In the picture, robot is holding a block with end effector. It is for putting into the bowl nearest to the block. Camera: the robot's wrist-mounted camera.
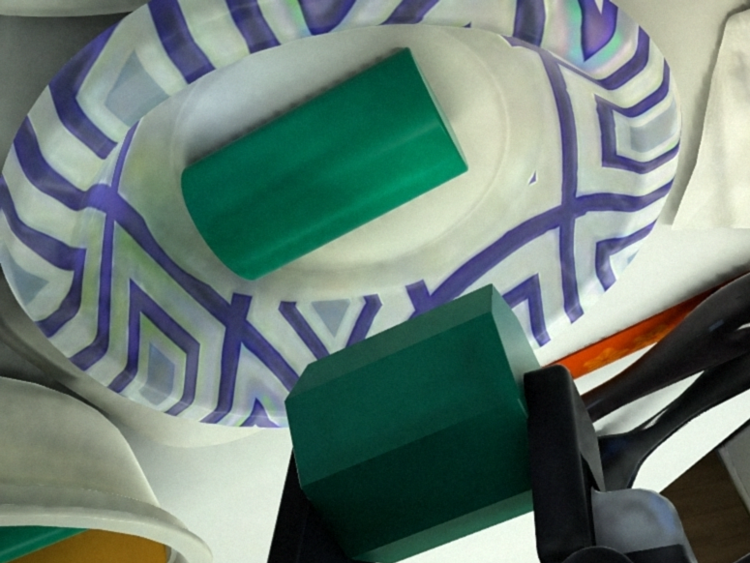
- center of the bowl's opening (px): (386, 267)
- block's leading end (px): (414, 339)
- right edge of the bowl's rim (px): (639, 194)
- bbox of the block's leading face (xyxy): [301, 279, 518, 390]
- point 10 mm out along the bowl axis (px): (396, 300)
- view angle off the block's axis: 63°
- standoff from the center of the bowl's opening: 31 mm
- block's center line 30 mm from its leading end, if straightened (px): (455, 475)
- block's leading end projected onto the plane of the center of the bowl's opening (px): (378, 223)

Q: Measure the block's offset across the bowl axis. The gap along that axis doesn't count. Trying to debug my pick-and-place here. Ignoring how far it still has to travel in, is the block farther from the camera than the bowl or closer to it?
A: Closer

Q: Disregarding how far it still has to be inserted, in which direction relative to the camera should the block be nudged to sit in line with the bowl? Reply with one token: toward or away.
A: away

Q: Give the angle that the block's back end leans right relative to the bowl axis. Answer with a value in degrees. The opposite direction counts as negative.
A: -1

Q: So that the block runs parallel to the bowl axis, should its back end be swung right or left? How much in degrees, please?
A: right, 1°

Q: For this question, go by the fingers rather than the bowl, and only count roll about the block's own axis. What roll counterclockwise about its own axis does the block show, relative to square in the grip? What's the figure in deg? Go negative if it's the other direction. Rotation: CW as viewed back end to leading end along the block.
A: -2

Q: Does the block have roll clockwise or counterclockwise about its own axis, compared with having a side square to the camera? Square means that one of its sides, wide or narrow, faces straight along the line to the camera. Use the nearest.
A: counterclockwise

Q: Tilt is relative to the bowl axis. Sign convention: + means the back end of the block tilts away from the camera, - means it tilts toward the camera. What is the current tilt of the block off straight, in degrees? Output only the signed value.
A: +3

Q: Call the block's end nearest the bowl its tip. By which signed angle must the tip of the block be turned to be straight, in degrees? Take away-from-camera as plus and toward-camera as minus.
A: +3°

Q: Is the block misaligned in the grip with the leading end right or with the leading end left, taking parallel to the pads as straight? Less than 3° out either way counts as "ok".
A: left
